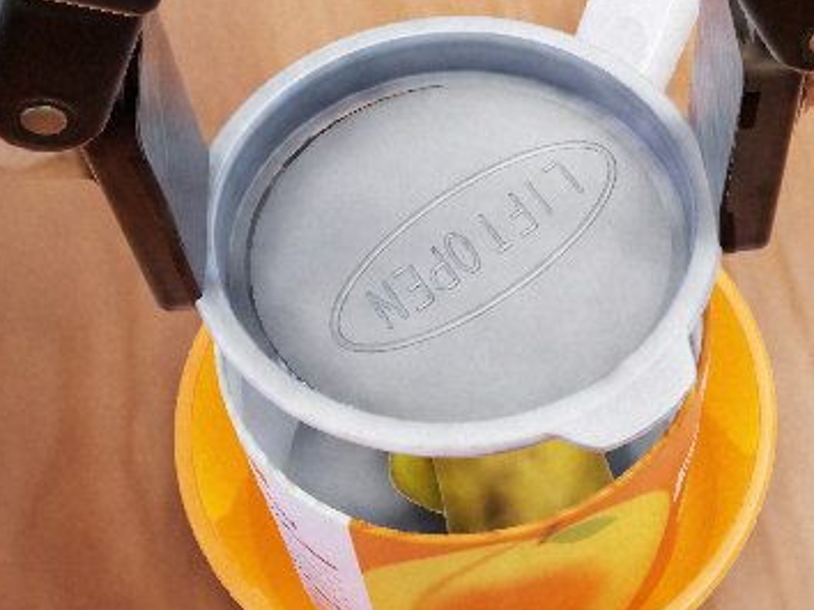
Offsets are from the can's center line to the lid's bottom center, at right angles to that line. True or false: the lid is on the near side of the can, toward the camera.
False
